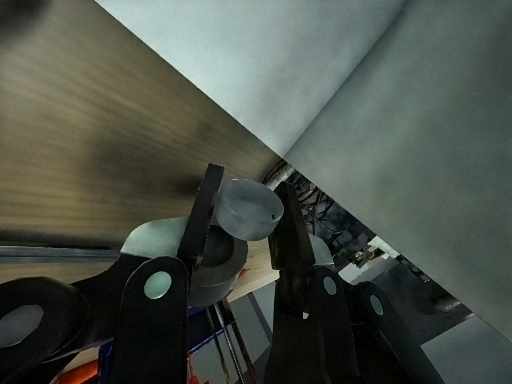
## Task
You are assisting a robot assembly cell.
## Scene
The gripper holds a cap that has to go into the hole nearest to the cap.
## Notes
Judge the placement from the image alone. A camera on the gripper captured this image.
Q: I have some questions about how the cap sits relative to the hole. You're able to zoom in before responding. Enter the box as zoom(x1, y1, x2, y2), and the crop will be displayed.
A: zoom(160, 140, 340, 320)
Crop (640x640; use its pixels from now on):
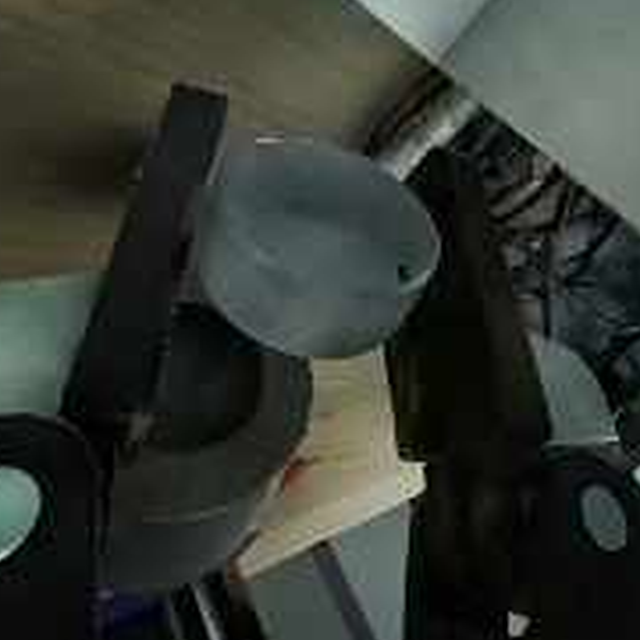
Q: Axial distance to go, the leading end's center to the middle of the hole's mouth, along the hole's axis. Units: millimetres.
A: 34.2 mm
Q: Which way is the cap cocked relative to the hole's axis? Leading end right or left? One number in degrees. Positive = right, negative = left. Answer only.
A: 0
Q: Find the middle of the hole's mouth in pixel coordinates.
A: [182, 367]
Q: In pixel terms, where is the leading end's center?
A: [303, 271]
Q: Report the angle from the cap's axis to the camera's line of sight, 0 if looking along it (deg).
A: 47°
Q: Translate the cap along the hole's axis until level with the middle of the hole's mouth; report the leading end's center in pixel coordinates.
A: [241, 415]
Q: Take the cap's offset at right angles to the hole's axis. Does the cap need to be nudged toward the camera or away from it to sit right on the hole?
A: Away from it
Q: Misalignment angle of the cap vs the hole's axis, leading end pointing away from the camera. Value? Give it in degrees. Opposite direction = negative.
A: 0
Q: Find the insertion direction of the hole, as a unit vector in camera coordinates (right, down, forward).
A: [-0.33, 0.77, 0.54]
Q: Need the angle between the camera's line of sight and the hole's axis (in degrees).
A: 35°
